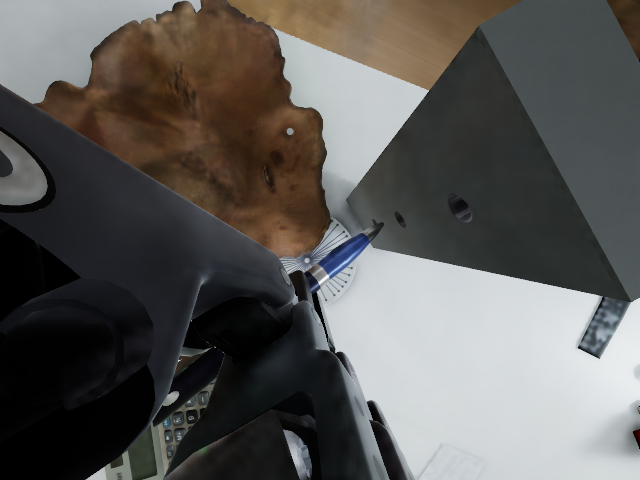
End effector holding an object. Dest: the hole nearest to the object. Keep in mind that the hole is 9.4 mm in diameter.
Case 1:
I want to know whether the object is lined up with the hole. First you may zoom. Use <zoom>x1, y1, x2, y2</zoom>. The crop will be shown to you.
<zoom>320, 160, 430, 270</zoom>
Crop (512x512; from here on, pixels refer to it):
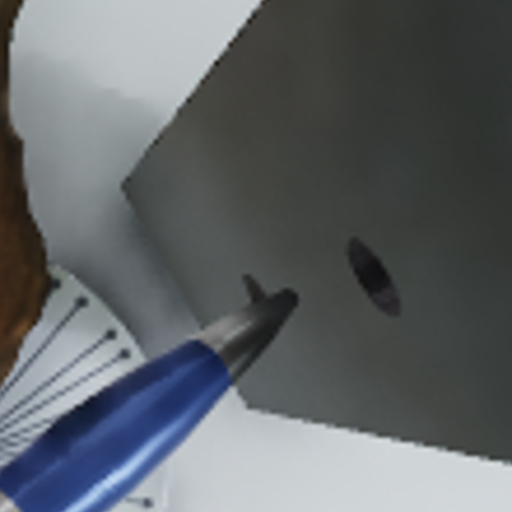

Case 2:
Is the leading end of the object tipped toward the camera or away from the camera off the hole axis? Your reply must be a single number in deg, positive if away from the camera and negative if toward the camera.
20

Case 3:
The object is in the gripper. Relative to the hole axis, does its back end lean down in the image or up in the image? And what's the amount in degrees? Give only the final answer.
Down, 8°

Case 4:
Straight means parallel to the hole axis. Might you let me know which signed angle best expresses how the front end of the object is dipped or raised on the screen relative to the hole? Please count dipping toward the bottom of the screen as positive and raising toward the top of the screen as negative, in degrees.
-8°
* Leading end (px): (291, 296)
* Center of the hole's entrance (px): (373, 278)
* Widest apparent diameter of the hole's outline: 80 px
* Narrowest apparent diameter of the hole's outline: 26 px
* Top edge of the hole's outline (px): (352, 244)
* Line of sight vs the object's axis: 55°
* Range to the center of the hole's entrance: 13.9 cm

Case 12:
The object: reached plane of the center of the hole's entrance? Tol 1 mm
No
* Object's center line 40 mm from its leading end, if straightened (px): (3, 462)
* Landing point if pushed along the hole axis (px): (358, 258)
